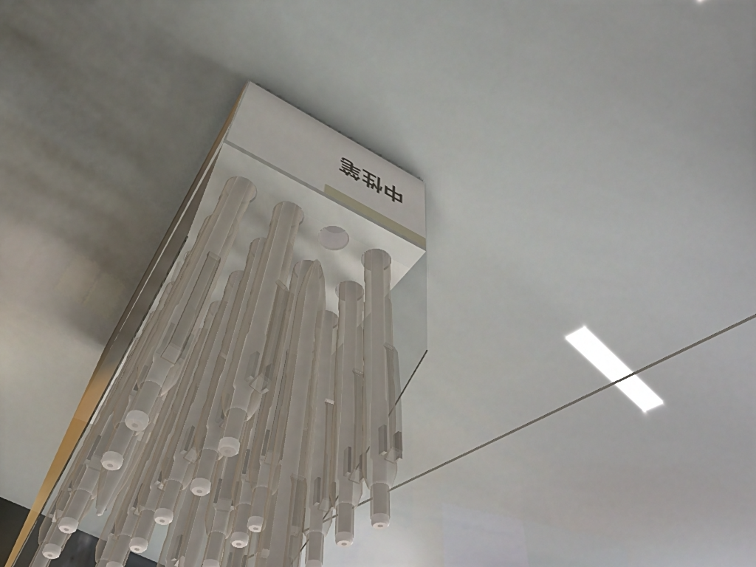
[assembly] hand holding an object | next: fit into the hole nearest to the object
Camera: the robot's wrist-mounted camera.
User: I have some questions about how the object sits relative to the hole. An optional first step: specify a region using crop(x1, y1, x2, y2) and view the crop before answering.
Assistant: crop(260, 200, 380, 320)
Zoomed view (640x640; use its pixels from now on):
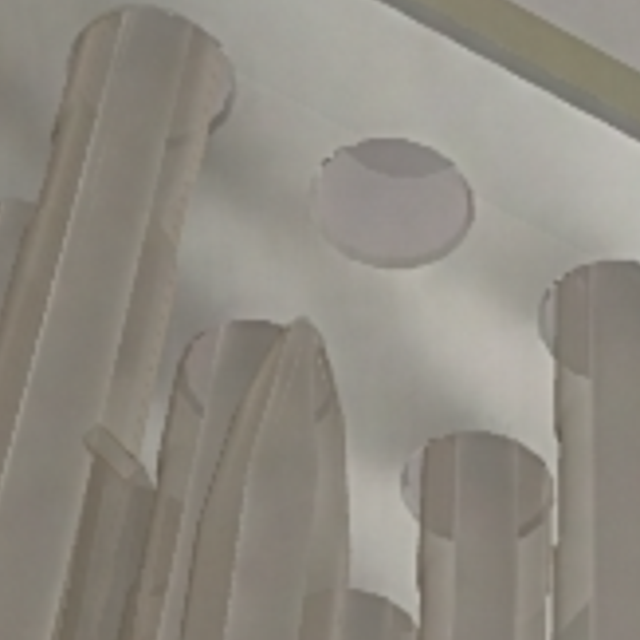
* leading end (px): [302, 317]
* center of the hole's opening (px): [391, 204]
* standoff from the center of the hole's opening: 8 mm
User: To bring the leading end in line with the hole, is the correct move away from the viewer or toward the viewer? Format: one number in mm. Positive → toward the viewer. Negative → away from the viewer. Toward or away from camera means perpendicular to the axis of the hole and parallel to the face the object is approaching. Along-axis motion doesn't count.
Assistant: 3
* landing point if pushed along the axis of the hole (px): [316, 234]
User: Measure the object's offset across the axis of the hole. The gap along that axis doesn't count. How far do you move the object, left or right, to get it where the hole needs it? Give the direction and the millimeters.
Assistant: 4 mm right
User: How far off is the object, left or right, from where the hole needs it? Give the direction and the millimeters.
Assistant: 4 mm left
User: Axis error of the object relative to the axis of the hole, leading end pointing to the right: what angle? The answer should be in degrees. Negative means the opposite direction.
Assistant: -1
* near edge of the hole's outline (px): [401, 143]
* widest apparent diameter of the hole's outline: 152 px
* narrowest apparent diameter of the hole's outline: 119 px
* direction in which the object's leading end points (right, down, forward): [0.01, -0.67, 0.75]
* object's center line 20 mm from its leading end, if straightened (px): [265, 541]
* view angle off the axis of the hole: 38 degrees
